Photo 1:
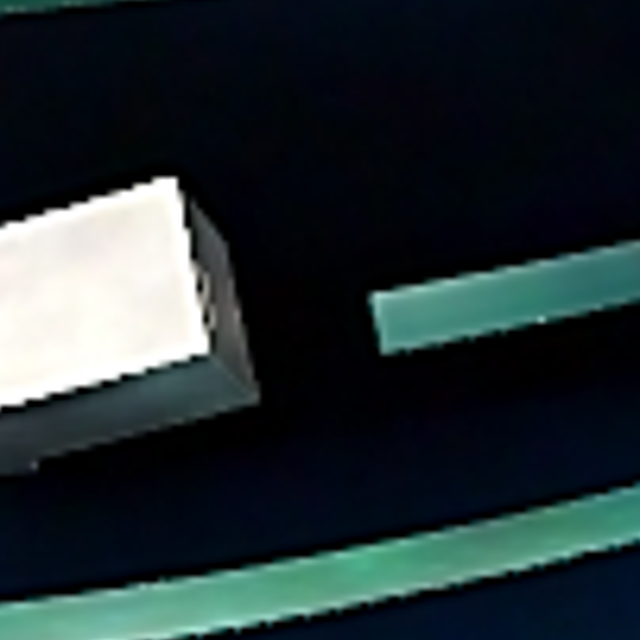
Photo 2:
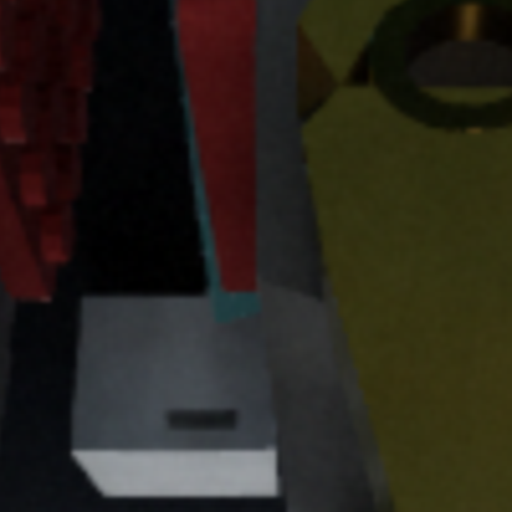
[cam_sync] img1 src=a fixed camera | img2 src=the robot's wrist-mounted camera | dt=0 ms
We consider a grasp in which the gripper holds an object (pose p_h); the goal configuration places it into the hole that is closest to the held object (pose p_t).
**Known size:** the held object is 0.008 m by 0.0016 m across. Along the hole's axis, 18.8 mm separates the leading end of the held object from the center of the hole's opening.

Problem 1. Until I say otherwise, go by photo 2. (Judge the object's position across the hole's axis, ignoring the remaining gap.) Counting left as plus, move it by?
7.7 mm
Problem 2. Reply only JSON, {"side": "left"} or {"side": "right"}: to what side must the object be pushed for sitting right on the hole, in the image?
{"side": "left"}
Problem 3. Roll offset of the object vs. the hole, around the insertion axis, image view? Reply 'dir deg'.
ccw 17
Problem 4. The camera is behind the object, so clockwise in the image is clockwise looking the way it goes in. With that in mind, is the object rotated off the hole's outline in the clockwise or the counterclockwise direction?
It's rotated off in the counterclockwise direction.
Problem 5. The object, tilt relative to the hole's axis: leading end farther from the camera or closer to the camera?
Closer
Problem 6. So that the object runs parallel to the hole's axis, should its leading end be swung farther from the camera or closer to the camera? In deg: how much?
Farther, 21°
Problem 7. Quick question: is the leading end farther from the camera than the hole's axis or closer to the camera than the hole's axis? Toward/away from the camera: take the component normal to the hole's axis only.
Farther
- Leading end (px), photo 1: x=375, y=324
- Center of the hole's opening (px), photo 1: x=206, y=297
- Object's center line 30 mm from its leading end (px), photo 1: x=589, y=281
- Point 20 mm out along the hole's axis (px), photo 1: x=358, y=252
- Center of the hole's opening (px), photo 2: x=200, y=419
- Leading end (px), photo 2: x=248, y=310
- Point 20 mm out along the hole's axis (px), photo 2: x=188, y=379
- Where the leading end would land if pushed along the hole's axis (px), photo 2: x=252, y=355
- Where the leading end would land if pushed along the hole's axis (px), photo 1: x=236, y=364
